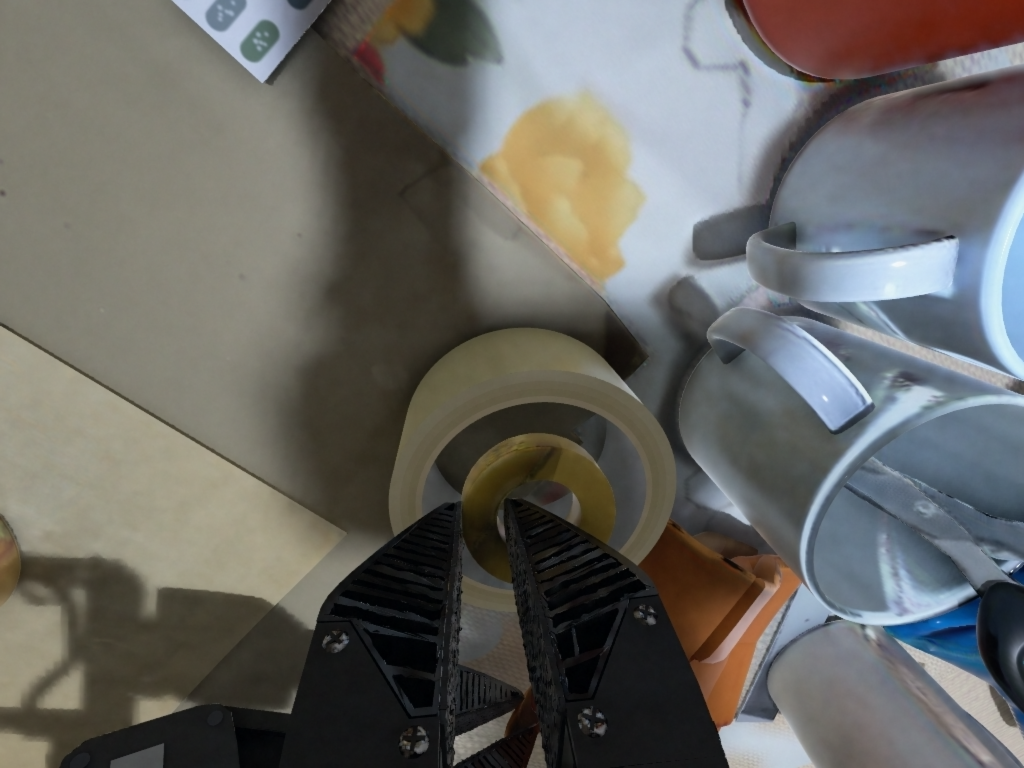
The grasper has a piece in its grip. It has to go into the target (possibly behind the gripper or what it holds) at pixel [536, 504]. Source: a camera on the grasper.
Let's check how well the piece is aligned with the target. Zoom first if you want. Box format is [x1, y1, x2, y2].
[280, 270, 660, 650]
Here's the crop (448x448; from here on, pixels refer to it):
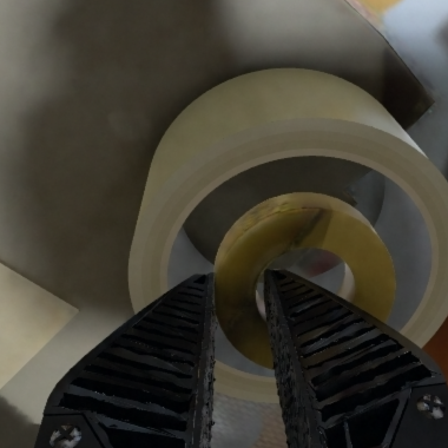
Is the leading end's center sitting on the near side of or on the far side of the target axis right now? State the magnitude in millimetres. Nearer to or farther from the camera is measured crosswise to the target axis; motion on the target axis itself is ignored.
4.9 mm to the near side
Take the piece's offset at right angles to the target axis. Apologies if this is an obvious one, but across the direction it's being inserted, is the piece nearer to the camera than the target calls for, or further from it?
nearer
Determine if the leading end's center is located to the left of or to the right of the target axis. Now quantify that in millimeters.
0.5 mm left
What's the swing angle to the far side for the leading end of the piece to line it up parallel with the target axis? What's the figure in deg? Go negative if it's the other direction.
-7
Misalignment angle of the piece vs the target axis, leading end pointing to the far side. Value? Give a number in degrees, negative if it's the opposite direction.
7
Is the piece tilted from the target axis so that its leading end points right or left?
left
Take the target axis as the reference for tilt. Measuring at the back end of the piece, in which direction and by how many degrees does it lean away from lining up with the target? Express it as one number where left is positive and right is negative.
-2°
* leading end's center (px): [299, 271]
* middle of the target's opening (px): [302, 276]
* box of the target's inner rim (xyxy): [166, 155, 432, 378]
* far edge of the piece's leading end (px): [317, 342]
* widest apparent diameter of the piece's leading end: 171 px
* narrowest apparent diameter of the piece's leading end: 152 px
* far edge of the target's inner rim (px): [325, 373]
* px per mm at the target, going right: 3.5
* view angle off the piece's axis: 30°
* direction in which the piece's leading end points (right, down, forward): [-0.11, -0.25, 0.96]
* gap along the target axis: 3.8 mm
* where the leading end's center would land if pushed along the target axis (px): [297, 263]
